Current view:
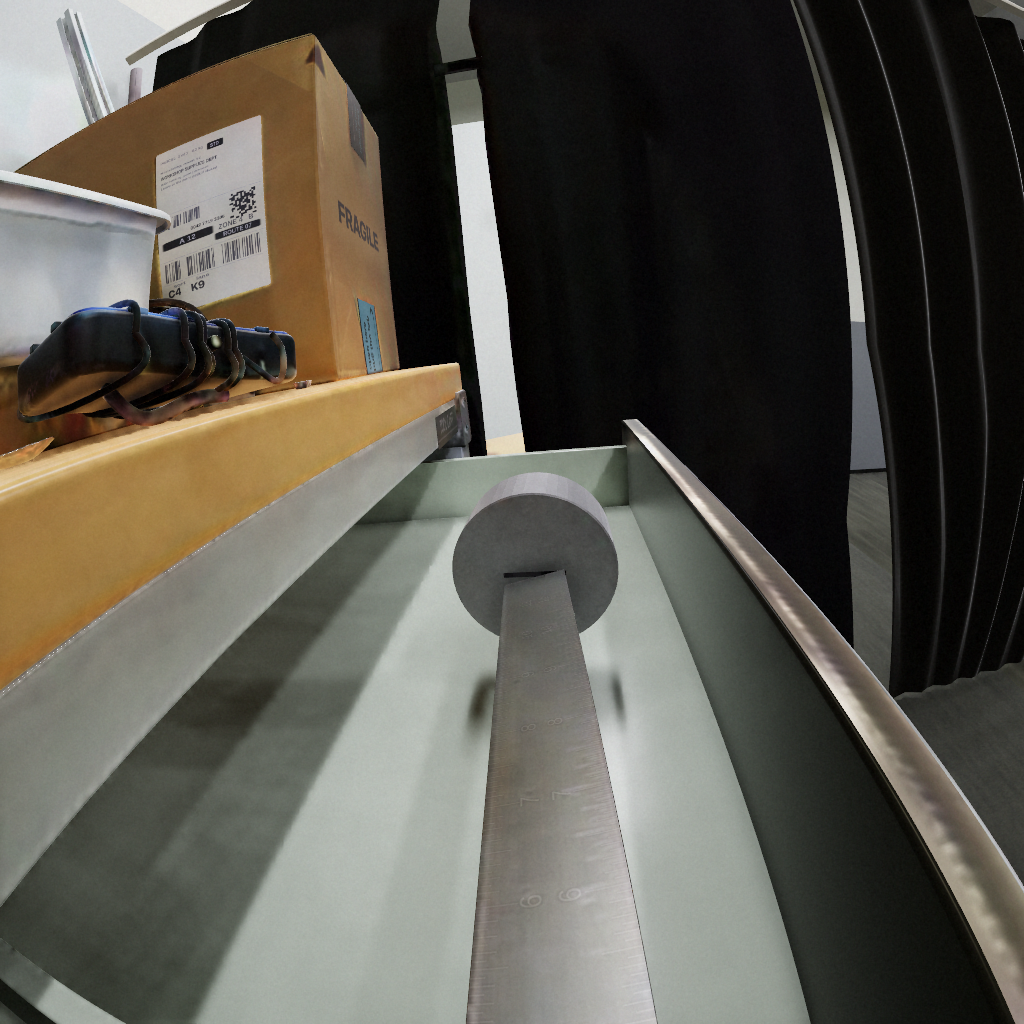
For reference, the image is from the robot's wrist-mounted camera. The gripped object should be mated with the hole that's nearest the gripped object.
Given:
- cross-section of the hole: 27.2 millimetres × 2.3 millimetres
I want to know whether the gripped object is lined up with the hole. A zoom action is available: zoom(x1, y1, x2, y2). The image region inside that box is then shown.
zoom(370, 500, 600, 730)
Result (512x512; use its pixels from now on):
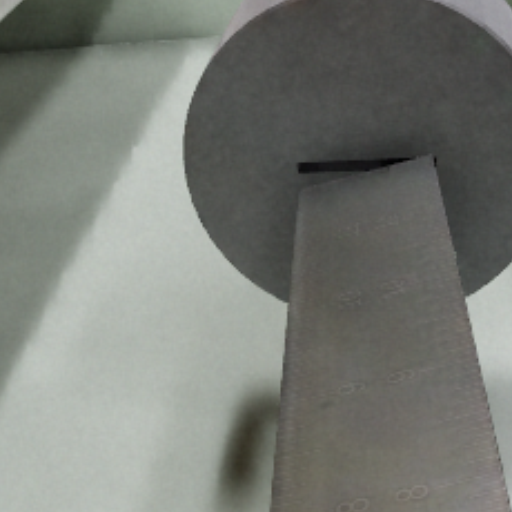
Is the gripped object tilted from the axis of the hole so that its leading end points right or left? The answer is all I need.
left
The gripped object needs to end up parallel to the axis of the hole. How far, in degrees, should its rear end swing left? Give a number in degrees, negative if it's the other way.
4
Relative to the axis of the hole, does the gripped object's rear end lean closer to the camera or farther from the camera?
closer
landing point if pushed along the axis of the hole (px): (367, 155)
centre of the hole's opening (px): (366, 165)
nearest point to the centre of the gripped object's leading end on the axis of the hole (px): (364, 184)
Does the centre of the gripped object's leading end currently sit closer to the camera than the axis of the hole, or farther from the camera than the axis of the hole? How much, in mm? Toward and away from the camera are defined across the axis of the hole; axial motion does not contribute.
2.1 mm closer
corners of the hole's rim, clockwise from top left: (296, 162), (436, 156), (436, 167), (297, 173)
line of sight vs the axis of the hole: 25°
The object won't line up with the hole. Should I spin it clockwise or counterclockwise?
Spin it 11° clockwise.
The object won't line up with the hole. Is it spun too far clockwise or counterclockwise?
It's spun 11° too far counterclockwise.
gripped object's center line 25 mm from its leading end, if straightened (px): (357, 237)
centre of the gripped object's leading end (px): (365, 174)
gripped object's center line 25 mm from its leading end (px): (369, 226)
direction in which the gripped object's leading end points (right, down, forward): [0.02, -0.23, 0.97]
